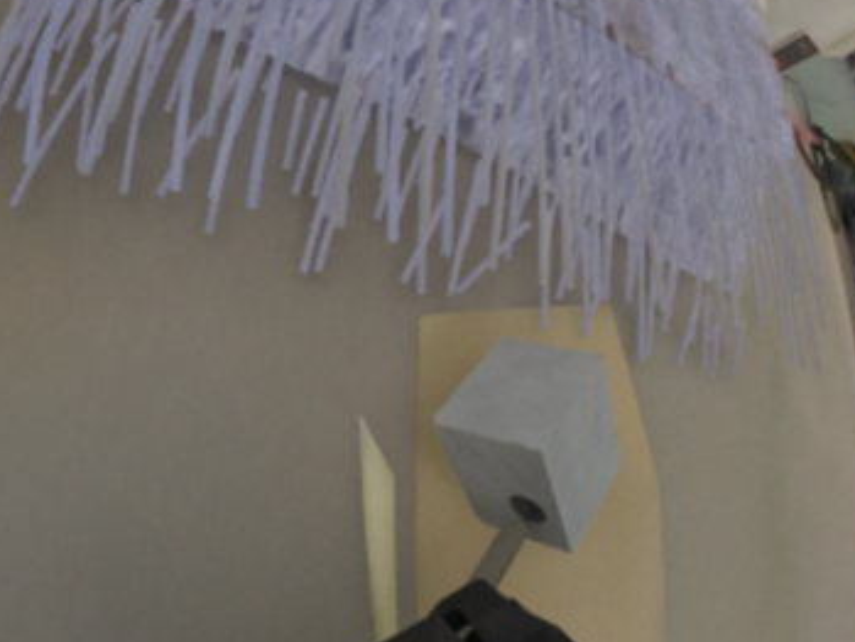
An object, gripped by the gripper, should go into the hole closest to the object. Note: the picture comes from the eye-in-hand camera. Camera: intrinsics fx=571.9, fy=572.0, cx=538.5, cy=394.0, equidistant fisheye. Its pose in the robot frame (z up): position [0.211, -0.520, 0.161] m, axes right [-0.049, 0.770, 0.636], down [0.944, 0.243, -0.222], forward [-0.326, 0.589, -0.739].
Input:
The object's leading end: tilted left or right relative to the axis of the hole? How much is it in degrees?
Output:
1 degree left

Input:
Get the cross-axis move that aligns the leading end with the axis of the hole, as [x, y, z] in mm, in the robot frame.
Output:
[-1.9, -2.8, 5.7]

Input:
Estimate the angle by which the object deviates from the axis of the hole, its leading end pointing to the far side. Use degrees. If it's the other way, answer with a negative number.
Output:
5

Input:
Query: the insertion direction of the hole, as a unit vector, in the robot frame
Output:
[-0.83, 0.55, 0.00]

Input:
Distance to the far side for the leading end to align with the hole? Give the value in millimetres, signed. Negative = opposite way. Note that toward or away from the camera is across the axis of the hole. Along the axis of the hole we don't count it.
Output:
-6.6

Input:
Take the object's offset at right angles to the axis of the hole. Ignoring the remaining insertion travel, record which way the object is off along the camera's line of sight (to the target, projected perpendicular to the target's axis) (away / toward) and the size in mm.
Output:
Away, 6.6 mm

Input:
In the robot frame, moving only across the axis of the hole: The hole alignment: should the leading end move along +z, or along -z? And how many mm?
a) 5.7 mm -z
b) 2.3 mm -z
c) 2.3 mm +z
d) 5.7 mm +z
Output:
d
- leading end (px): [517, 526]
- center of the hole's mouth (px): [527, 509]
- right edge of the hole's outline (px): [543, 518]
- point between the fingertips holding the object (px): [478, 602]
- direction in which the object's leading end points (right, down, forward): [0.43, -0.61, 0.66]
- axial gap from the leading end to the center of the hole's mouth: 3.4 mm
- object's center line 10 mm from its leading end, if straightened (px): [500, 552]
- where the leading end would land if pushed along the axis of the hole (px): [523, 518]
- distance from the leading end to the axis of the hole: 6.6 mm
